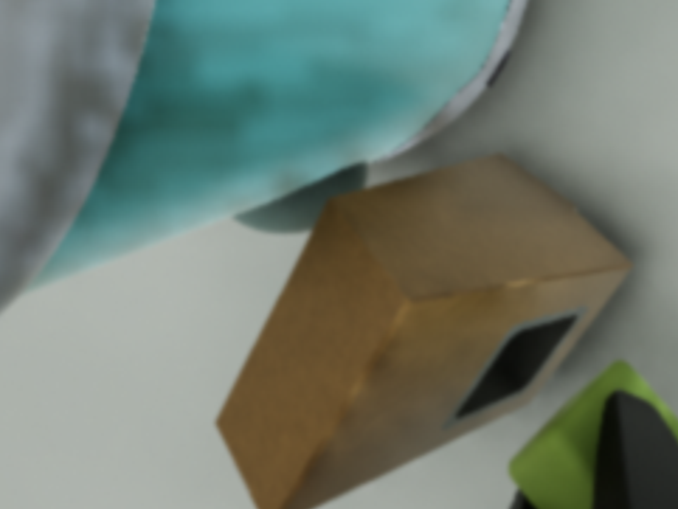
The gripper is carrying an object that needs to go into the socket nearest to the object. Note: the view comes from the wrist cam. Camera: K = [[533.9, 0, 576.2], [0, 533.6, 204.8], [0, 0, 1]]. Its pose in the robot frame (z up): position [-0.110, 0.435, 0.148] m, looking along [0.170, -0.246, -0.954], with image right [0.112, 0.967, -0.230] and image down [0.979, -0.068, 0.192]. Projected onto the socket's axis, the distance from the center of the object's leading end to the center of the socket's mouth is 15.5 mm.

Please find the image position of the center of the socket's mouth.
(520, 364)
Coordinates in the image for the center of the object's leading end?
(562, 410)
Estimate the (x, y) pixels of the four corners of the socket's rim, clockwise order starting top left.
(514, 332), (581, 313), (524, 389), (451, 421)
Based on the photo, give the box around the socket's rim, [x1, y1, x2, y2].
[451, 313, 581, 421]
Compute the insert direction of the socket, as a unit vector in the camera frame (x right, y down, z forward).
[-0.67, -0.61, 0.42]
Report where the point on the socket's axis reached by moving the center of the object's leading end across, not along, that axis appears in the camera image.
(562, 414)
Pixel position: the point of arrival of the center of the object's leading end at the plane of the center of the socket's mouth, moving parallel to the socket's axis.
(518, 358)
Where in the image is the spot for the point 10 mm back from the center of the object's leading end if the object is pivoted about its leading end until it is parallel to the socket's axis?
(593, 446)
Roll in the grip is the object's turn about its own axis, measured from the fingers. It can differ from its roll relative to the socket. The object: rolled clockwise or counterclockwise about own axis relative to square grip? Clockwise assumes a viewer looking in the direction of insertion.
Counterclockwise
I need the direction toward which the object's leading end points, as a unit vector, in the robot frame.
[-0.74, -0.65, -0.18]
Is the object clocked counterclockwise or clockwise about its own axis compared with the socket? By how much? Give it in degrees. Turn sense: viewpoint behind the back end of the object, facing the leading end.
23 deg counterclockwise
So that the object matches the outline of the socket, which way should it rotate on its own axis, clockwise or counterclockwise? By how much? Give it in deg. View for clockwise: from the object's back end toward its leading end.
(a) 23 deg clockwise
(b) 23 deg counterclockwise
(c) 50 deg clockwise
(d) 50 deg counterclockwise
a
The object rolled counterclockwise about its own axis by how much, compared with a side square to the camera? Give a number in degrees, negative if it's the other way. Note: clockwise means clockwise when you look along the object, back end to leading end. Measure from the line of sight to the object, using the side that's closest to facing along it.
-31
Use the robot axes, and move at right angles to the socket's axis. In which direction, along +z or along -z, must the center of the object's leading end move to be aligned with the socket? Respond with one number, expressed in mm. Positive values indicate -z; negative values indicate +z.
3.1
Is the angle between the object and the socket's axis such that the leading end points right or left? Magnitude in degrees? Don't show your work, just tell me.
0 deg
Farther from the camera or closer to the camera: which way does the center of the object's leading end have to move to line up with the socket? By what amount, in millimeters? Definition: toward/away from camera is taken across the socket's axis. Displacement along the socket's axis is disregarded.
Can't tell exactly from this view: probably between 0.0 mm and 10.0 mm farther. A closer look or another angle would help.
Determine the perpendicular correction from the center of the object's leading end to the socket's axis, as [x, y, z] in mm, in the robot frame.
[3.0, -1.0, -3.1]
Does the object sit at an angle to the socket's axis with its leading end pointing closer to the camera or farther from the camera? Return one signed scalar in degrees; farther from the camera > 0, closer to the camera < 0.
-14
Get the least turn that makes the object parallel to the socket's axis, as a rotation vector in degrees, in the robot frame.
[7, -9, 7]
